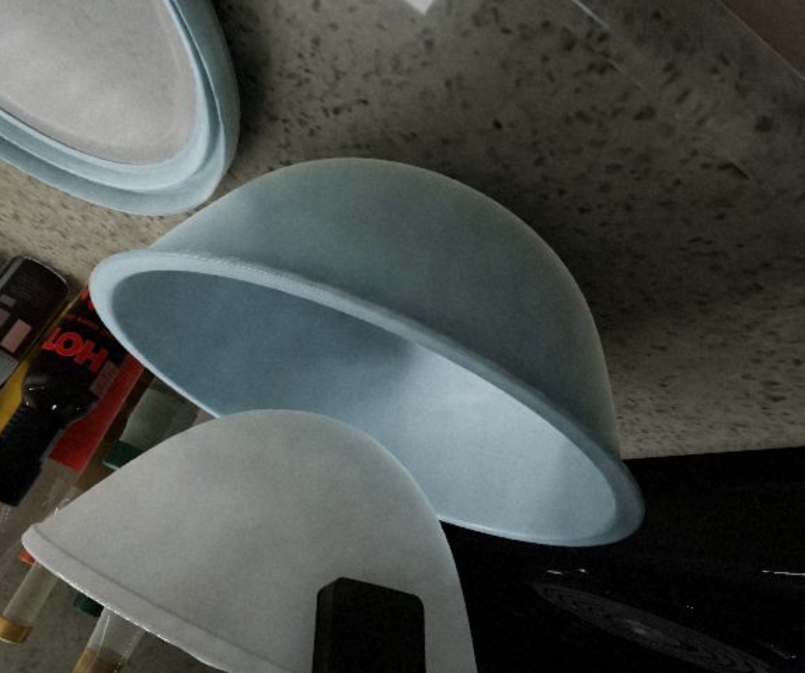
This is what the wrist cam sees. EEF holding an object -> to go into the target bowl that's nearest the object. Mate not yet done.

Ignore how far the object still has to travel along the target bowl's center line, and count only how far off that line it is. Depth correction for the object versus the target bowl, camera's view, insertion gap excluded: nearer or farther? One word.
farther

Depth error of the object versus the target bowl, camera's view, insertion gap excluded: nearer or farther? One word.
nearer
